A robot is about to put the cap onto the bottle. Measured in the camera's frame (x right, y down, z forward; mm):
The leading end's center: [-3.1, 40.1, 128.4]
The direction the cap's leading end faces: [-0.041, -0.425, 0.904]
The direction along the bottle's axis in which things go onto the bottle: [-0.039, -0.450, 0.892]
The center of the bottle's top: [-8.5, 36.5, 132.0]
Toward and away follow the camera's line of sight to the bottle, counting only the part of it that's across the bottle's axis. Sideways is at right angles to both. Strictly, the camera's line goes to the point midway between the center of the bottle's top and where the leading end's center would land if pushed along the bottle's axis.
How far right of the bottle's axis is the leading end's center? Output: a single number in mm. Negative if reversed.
+5
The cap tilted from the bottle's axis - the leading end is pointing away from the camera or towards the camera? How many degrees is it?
2° away
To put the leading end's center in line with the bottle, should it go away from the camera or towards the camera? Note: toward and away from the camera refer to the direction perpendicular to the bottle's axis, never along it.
towards
